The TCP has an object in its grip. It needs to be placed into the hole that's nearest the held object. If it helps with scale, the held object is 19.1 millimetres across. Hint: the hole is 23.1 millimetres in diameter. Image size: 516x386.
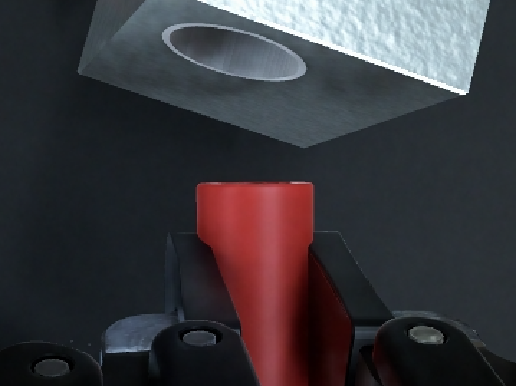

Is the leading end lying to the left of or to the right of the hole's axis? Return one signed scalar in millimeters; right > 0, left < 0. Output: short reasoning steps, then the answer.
Leading end at (254, 182), hole at (233, 53)
Gap along the axis ≈ 22.5 mm
Pushed straight in, it lands at (287, 54)
Its miss has a component of 52.7 px right
Scale that way ≈ 5.89 px/mm
Offset = 52.7 / 5.89 = 8.9 mm
Final answer: +8.9
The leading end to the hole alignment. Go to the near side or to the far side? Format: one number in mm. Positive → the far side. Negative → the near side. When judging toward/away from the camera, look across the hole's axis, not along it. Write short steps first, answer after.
Leading end at (254, 182), hole at (233, 53)
Gap along the axis ≈ 22.5 mm
Pushed straight in, it lands at (287, 54)
Its miss has a component of 12.2 px to the near side
Scale that way ≈ 1.87 px/mm
Offset = 12.2 / 1.87 = 6.5 mm
Final answer: +6.5
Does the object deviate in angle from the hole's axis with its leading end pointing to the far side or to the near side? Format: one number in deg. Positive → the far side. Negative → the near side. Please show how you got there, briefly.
If it were straight, the object would be seen about 79° from end-on
It's seen about 91° from end-on
Its tail end leans 91 - 79 = 12° to the far side, so its leading end points to the near side
Final answer: -12
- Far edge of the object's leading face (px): (250, 181)
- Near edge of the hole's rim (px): (237, 31)
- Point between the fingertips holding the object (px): (248, 283)
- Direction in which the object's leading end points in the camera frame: [-0.01, -1.00, -0.09]
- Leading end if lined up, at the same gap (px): (201, 177)
